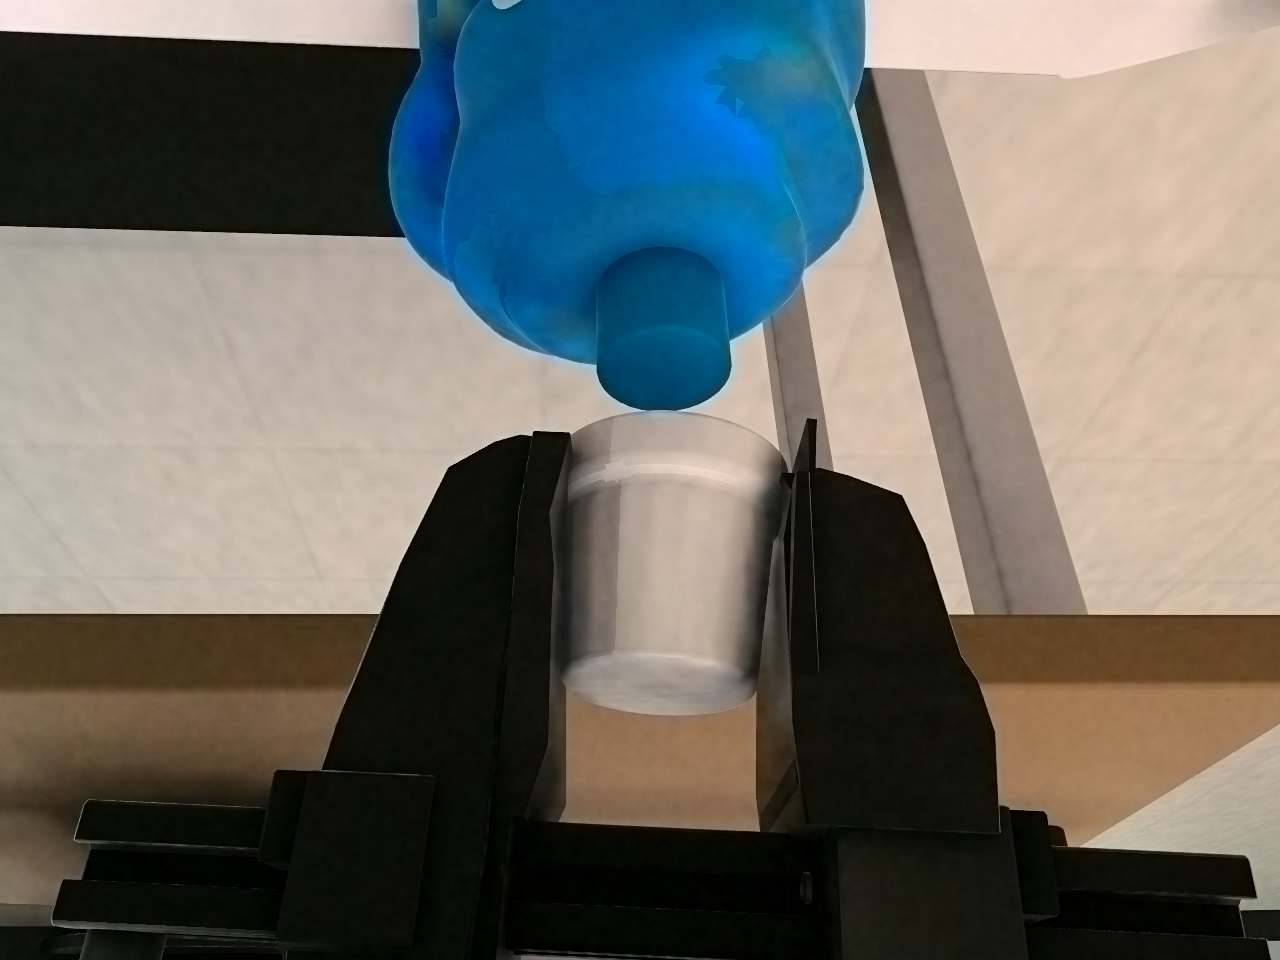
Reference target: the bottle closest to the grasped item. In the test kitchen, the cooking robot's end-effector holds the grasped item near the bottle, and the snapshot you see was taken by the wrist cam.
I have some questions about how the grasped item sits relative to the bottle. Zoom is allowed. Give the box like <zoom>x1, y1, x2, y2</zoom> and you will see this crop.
<zoom>390, 200, 990, 800</zoom>
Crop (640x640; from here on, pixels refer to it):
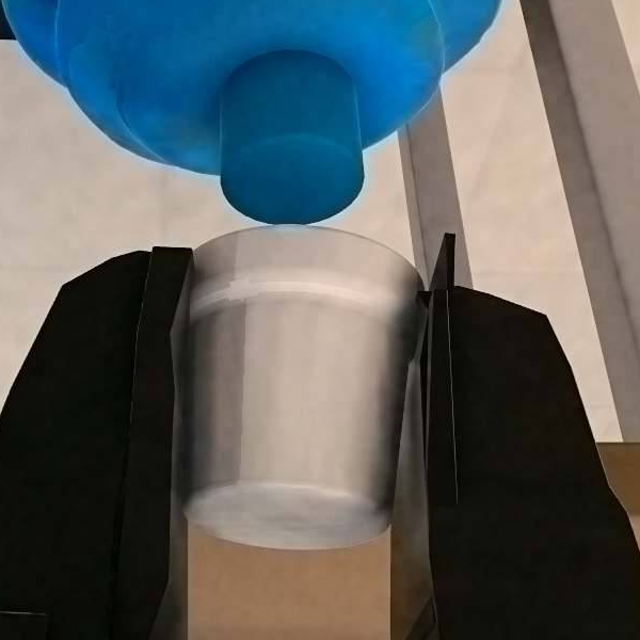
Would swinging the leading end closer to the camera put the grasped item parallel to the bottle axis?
no
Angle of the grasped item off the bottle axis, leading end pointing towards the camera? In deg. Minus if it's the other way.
4.9
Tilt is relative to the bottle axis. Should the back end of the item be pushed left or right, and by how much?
Right, 5.9°
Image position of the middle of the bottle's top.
(292, 184)
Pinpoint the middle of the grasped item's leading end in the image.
(299, 288)
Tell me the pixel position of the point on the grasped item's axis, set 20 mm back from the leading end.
(288, 479)
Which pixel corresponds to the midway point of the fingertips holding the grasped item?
(298, 285)
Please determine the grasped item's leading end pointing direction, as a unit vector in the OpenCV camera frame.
[0.07, -0.88, 0.47]
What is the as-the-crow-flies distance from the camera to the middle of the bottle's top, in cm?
11.8 cm
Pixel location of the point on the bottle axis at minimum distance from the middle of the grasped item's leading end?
(298, 288)
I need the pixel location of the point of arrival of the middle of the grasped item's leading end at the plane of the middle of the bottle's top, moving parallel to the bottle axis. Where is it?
(293, 185)
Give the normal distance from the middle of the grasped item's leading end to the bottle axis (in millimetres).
0.1 mm
